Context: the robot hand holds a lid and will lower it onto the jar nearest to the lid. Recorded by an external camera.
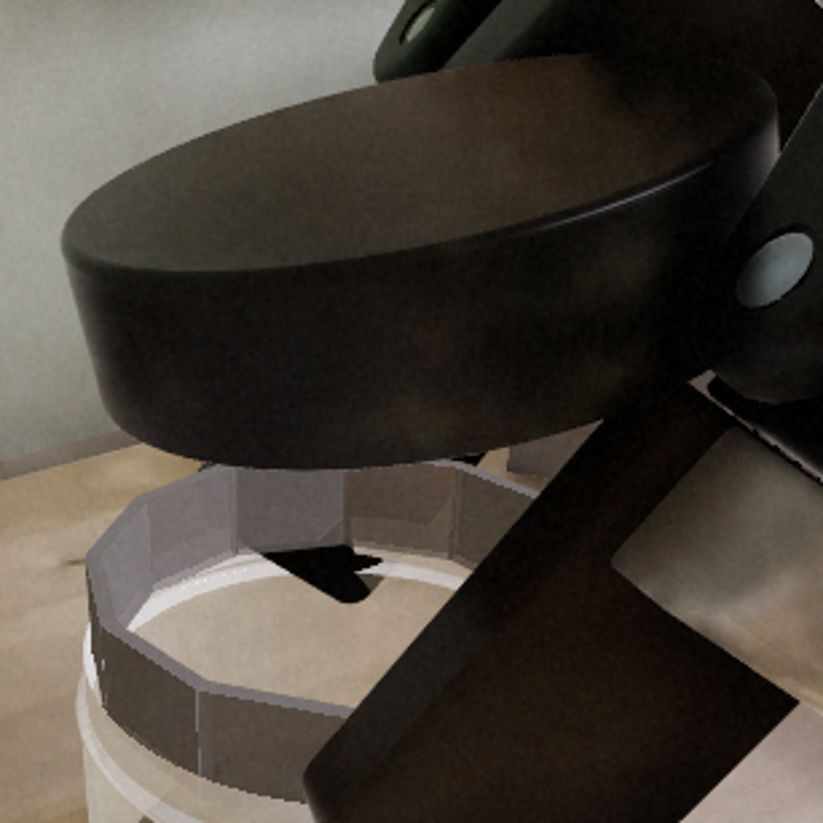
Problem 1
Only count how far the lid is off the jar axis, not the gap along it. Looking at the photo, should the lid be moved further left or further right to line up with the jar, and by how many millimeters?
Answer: Further left, 4.6 mm
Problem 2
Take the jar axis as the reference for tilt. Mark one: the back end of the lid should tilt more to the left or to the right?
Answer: right
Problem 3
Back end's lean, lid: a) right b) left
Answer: b
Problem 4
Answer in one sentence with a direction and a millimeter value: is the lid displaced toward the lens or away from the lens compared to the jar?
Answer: It is displaced 2.2 mm away from the lens.
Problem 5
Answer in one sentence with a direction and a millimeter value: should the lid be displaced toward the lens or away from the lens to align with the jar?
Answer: It should be displaced 2.2 mm toward the lens.
